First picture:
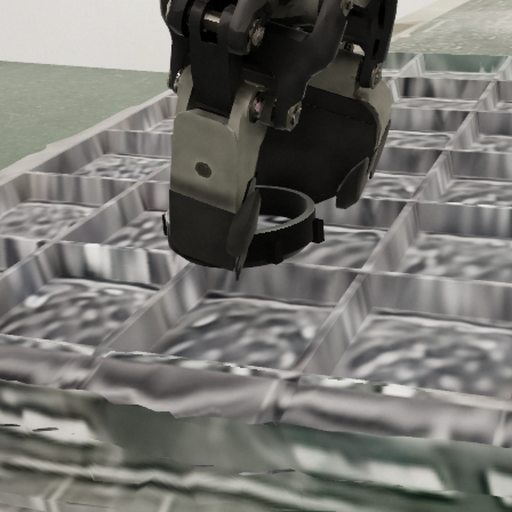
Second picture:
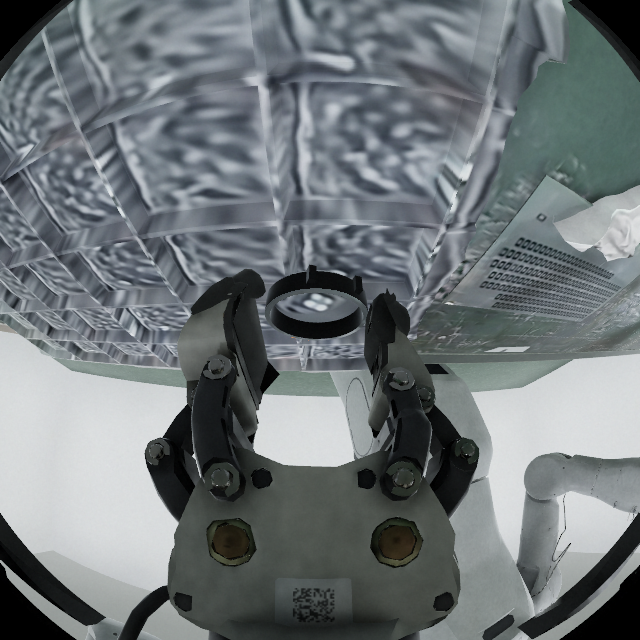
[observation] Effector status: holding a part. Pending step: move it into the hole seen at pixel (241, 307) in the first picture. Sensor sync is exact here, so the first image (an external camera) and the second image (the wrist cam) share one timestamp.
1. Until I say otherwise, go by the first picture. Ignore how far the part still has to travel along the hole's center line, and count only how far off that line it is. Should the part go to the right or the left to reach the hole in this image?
The left

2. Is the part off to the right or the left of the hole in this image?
The right

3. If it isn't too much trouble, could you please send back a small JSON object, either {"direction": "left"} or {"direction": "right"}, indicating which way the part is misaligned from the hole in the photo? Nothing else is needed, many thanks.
{"direction": "right"}

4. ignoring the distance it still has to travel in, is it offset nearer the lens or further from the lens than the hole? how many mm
further from the lens, 21.4 mm

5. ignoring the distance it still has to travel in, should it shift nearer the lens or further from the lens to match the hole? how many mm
nearer the lens, 21.4 mm

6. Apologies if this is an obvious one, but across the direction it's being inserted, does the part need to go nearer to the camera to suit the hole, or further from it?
nearer
